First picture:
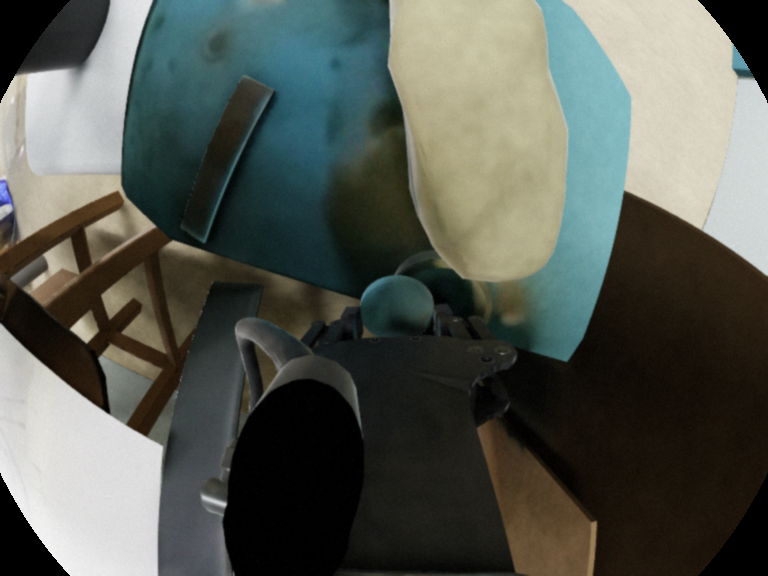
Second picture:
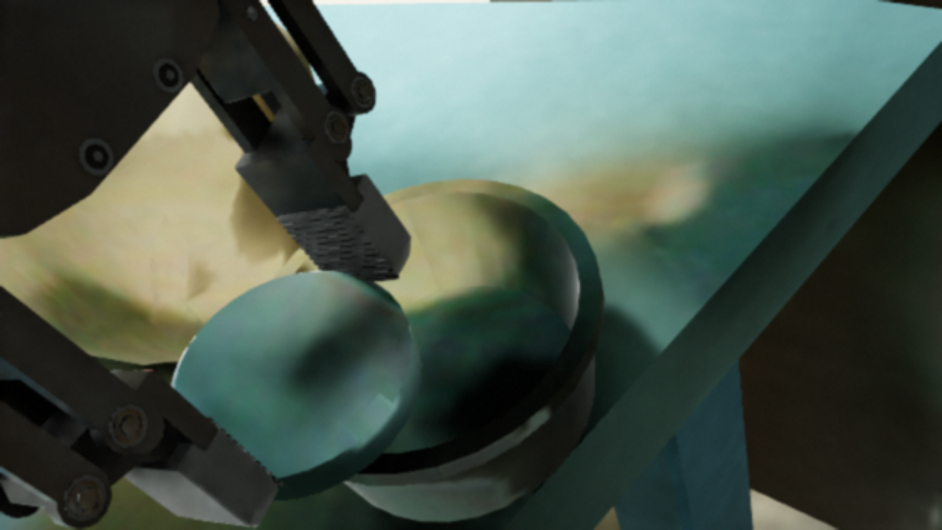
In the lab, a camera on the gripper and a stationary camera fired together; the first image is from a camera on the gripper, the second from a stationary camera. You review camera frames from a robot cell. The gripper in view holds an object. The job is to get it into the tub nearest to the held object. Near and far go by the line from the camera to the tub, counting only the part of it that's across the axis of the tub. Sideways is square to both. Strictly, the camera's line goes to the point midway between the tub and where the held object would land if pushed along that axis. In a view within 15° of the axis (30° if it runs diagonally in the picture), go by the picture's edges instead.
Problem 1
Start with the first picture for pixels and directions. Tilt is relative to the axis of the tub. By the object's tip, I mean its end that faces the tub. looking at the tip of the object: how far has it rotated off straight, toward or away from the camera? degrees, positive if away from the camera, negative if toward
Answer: -3°
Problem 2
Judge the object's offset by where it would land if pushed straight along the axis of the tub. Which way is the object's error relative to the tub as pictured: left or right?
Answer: Left
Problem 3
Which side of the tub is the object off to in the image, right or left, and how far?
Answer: Left, 25 mm
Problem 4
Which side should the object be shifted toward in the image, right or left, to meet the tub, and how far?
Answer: Right, 25 mm
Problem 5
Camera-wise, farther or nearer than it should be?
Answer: Nearer
